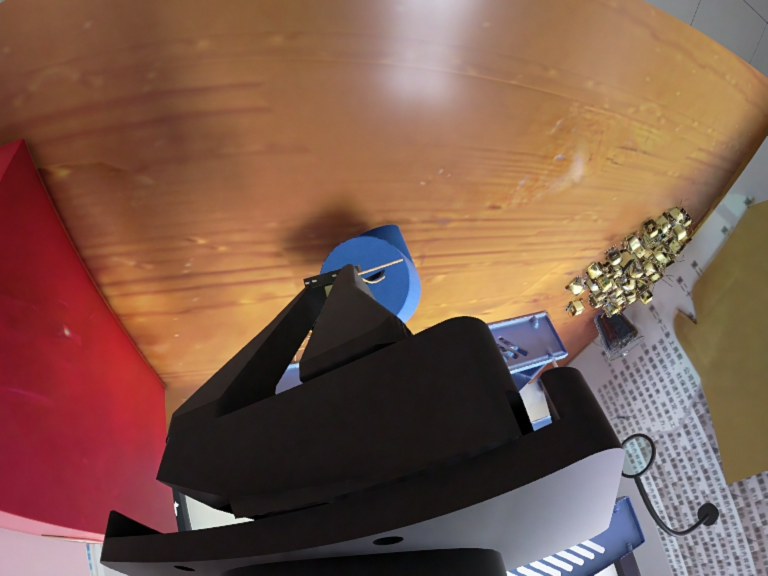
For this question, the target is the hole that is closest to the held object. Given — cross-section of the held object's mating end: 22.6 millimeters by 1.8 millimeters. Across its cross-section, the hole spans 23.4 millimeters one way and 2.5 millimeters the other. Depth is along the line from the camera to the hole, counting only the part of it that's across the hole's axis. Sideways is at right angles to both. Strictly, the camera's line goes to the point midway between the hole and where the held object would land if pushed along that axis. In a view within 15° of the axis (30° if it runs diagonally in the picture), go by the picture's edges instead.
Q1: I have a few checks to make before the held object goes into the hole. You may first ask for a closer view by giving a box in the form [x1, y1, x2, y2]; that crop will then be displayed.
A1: [310, 230, 430, 350]
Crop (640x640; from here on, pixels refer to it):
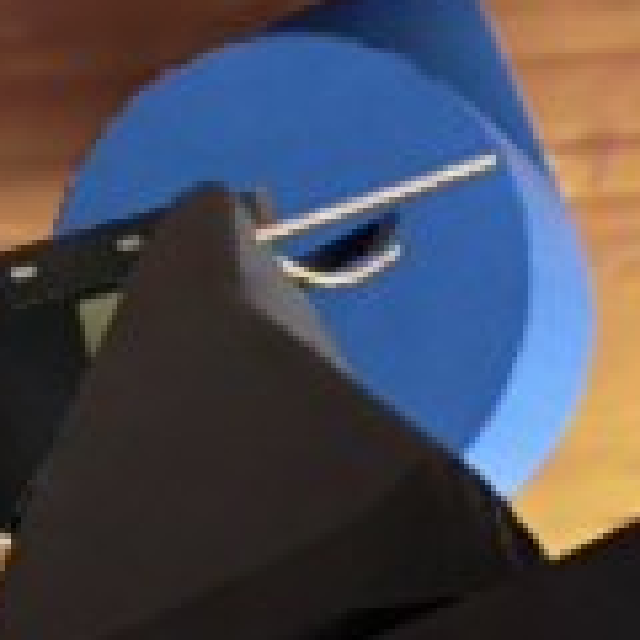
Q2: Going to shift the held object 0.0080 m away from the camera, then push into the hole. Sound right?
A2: Not yet. Swing the held object's back end 8.8° up in the image and 9.2° away from the camera, pivoting on its leading end. Turn it 12.1° counterclockwise, as seen from its back end. Then make that move, and slide it straight in.
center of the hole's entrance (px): [278, 284]
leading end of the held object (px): [277, 281]
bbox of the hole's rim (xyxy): [175, 227, 379, 338]
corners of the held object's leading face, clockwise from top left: [161, 305], [394, 245], [396, 255], [164, 315]
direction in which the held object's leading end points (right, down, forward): [0.17, -0.09, 0.98]
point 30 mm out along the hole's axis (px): [166, 241]
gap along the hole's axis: 0.0226 m
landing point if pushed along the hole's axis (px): [351, 309]
